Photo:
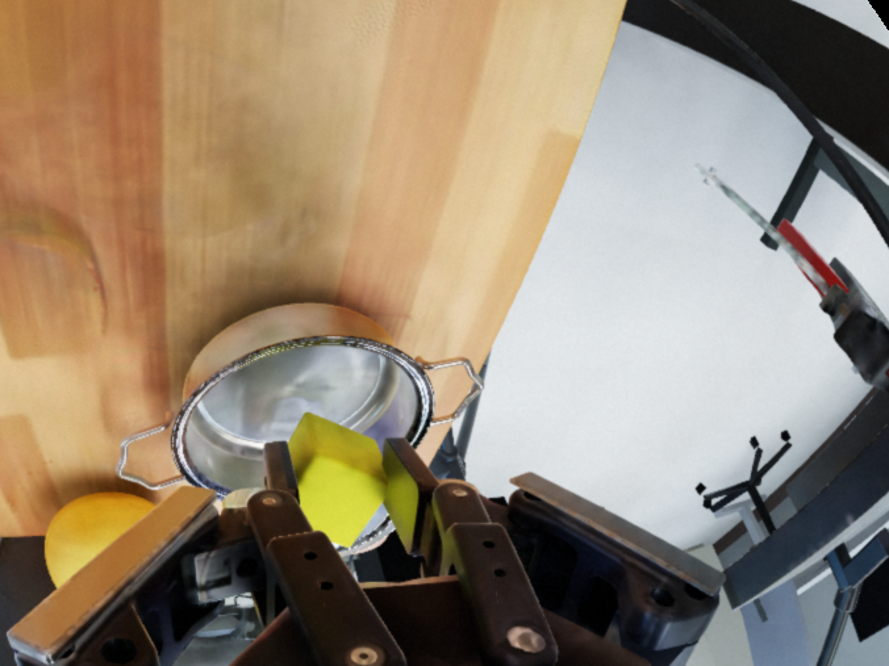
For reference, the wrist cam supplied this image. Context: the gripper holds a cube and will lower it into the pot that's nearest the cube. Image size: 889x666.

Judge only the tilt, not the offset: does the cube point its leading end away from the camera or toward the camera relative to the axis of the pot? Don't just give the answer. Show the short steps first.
If it were straight, the cube would be seen about 56° from end-on
It's seen about 32° from end-on
Its back end leans 56 - 32 = 24° toward the camera, so its leading end points away from the camera
Answer: Away
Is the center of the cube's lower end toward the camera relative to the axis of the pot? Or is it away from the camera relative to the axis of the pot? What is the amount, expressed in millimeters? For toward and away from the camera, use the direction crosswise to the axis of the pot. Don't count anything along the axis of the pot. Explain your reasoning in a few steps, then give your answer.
Leading end at (322, 457), pot at (306, 439)
Gap along the axis ≈ 10.0 mm
Pushed straight in, it lands at (316, 435)
Its miss has a component of 1.1 px toward the camera
Scale that way ≈ 1.6 px/mm
Offset = 1.1 / 1.6 = 0.7 mm
Answer: Toward, 0.7 mm
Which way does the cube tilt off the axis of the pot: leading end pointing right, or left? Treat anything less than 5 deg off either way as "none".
none
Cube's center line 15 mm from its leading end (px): (328, 480)
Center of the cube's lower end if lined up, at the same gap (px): (312, 460)
